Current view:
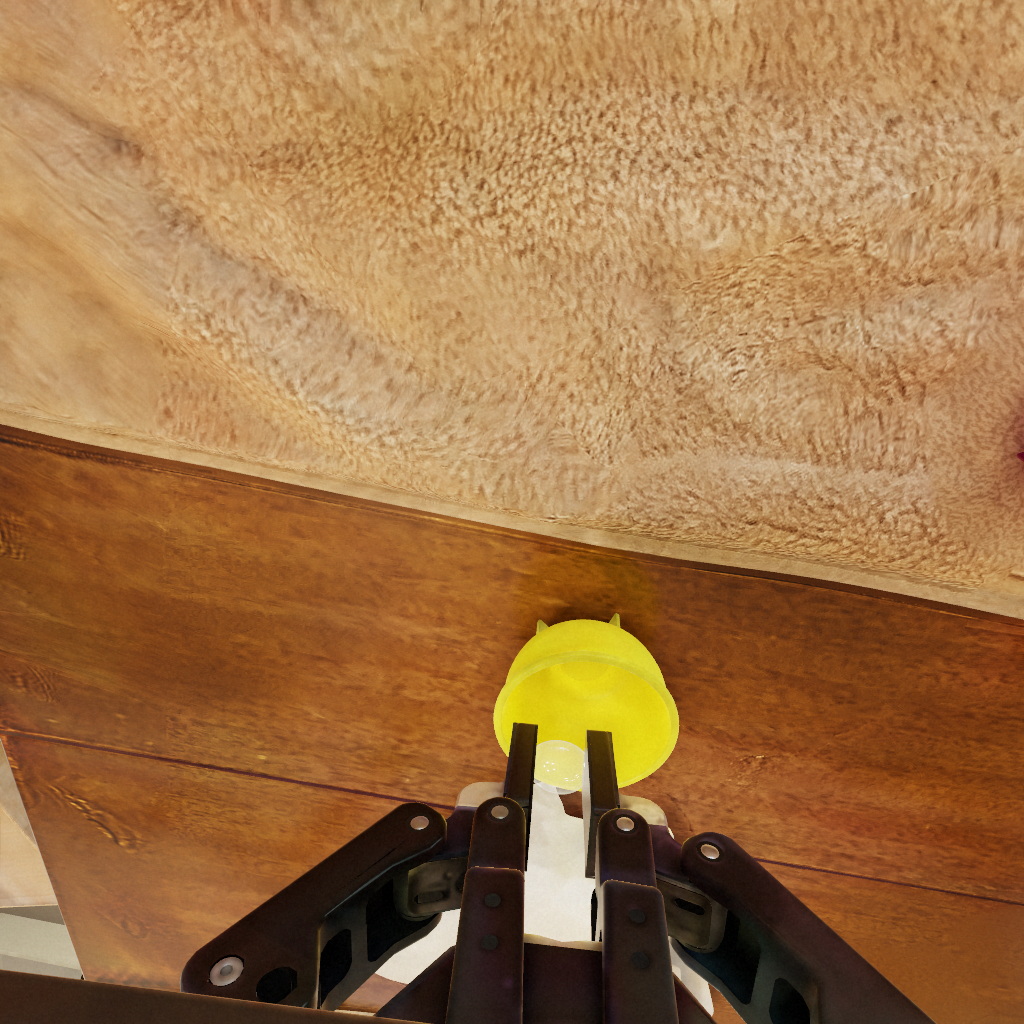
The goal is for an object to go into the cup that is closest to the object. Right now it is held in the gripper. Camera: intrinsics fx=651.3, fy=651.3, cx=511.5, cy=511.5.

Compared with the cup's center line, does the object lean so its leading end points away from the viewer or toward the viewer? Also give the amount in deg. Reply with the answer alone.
2.8° away

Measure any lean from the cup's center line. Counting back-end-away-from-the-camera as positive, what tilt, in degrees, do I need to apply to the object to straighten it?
2.8 degrees

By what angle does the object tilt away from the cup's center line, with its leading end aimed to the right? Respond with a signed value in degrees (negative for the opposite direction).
-0.6

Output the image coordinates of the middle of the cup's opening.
[585, 728]

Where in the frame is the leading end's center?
[559, 759]

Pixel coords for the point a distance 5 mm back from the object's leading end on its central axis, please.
[558, 772]

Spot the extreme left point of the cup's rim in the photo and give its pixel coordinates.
[501, 724]

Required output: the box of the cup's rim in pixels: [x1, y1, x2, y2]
[501, 662, 670, 786]

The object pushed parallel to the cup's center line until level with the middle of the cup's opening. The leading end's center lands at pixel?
[560, 726]

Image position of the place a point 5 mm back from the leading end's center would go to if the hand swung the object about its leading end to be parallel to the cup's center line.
[558, 773]
